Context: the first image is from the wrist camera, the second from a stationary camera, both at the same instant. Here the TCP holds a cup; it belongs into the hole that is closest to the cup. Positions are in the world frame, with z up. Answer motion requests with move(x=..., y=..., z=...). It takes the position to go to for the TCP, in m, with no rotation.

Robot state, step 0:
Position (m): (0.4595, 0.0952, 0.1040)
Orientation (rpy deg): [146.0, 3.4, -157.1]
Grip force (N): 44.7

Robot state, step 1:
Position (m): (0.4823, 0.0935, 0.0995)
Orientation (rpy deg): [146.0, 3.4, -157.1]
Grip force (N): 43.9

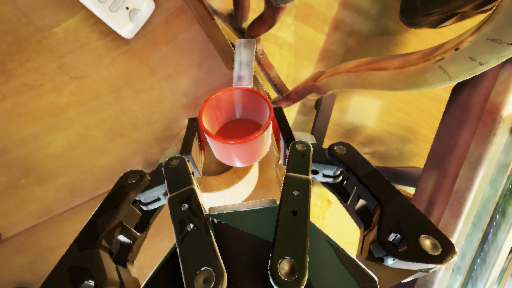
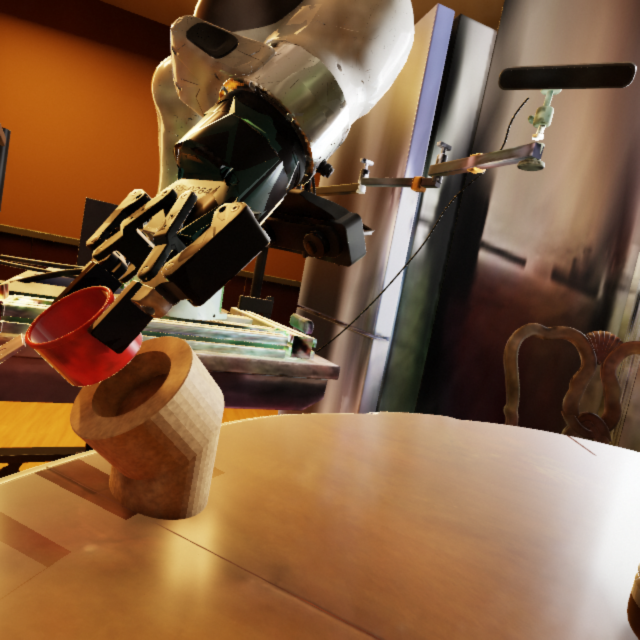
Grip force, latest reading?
43.9 N
